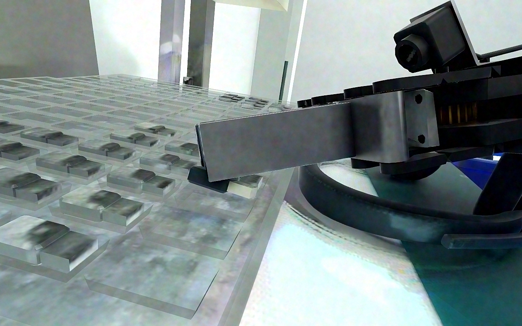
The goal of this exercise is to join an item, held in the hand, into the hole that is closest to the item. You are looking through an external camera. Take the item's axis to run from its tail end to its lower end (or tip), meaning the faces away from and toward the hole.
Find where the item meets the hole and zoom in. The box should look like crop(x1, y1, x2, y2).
crop(170, 130, 320, 280)
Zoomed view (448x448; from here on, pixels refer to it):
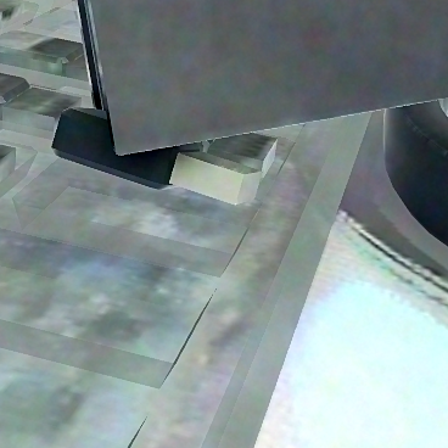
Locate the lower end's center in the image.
(151, 180)
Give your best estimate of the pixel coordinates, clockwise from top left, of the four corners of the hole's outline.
(8, 201), (63, 154), (264, 198), (234, 254)
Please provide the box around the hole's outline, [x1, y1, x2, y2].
[8, 154, 264, 254]
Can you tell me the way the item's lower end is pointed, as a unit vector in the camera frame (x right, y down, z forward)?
[-0.29, 0.96, 0.02]
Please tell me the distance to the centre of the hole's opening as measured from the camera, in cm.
14.6 cm
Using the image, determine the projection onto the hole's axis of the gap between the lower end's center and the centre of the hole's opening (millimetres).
5.3 mm
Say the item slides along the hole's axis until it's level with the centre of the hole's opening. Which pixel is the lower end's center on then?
(147, 212)
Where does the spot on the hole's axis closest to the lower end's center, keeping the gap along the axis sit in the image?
(145, 168)
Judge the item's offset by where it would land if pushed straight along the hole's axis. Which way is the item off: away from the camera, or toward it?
toward
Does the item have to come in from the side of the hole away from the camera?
No
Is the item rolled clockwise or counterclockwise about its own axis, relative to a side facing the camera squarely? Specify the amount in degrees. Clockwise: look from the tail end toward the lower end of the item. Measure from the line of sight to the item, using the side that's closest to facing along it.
clockwise, 17.5 degrees
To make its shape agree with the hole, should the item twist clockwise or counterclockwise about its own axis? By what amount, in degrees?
counterclockwise, 3.9 degrees
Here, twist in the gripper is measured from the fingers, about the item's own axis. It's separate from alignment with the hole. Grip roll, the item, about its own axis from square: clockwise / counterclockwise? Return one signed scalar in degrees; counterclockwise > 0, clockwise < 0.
-28.5
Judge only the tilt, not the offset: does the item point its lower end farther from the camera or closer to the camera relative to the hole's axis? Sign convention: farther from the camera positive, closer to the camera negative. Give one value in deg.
-16.9
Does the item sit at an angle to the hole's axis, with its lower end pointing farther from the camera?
no
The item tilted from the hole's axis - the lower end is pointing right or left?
left
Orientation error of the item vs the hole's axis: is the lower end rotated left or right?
left
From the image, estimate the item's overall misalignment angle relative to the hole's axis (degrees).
19.8 degrees
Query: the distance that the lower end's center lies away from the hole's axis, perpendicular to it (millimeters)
4.1 mm
